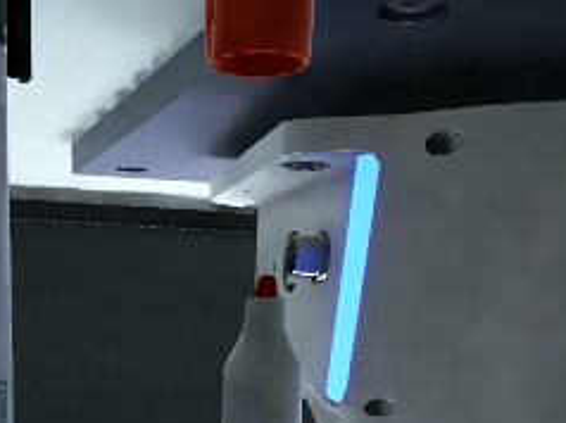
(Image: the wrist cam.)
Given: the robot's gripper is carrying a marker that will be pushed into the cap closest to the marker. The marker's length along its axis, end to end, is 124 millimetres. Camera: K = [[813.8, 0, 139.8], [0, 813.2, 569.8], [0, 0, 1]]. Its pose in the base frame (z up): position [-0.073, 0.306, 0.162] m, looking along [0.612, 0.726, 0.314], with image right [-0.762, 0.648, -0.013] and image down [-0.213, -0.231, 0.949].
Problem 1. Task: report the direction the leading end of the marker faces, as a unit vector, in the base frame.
[0.05, 0.05, -1.00]

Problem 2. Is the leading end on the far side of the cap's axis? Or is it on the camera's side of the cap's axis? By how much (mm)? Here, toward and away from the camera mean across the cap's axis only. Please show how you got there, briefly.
Leading end at (267, 274), cap at (259, 64)
Gap along the axis ≈ 34.0 mm
Pushed straight in, it lands at (279, 55)
Its miss has a component of 8.4 px towards the camera
Scale that way ≈ 1.68 px/mm
Offset = 8.4 / 1.68 = 5.0 mm
Answer: Camera's side, 5.0 mm

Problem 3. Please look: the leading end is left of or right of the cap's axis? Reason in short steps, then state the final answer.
Leading end at (267, 274), cap at (259, 64)
Gap along the axis ≈ 34.0 mm
Pushed straight in, it lands at (279, 55)
Its miss has a component of 20.0 px right
Scale that way ≈ 6.02 px/mm
Offset = 20.0 / 6.02 = 3.3 mm
Answer: Right

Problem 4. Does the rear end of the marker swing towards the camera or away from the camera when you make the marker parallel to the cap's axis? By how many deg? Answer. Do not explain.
Away, 4 degrees

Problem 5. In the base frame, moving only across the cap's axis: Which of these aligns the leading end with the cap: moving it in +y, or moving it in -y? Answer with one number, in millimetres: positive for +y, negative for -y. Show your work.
Move right ≈ -3.3 mm, along [-0.84, 0.54, 0.00]
Move away from the camera ≈ 5.0 mm, along [0.54, 0.84, 0.00]
y: -3.3 × 0.54 + 5.0 × 0.84 = 2.4 mm
Answer: 2.4

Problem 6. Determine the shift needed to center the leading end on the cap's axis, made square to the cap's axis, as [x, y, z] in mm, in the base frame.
[5.5, 2.4, 0.0]

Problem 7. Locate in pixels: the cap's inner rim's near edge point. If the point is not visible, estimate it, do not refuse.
(259, 51)

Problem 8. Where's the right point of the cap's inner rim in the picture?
(303, 63)

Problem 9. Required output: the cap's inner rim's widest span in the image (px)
86 px

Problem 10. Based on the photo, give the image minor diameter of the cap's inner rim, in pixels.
24 px

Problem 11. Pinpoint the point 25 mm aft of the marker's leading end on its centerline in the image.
(261, 417)

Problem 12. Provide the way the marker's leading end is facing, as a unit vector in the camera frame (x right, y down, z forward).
[0.01, -0.97, -0.24]

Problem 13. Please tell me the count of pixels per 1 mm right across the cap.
5.9

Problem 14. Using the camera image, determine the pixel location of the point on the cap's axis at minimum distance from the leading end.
(248, 275)
